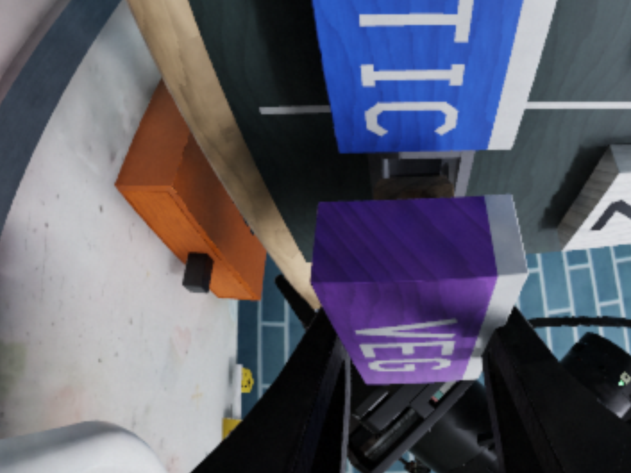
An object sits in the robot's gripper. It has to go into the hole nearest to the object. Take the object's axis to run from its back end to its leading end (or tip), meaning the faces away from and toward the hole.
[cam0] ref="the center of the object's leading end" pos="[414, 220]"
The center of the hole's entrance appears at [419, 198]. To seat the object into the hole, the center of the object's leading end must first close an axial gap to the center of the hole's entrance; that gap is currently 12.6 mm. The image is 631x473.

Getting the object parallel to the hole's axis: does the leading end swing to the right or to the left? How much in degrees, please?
0.0 degrees

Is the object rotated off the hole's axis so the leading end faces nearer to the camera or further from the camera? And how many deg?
7.0 degrees further

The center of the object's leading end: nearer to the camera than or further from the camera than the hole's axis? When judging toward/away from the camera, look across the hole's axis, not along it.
Nearer

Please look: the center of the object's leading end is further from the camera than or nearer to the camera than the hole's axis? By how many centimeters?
1.08 cm nearer

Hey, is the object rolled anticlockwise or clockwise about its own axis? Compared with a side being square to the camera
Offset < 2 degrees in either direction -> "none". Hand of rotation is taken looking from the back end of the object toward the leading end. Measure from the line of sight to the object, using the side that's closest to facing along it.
none
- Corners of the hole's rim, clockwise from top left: [382, 160], [459, 158], [446, 227], [388, 229]
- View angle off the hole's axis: 60.6 degrees
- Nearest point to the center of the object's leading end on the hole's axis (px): [421, 236]
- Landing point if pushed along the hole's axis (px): [412, 180]
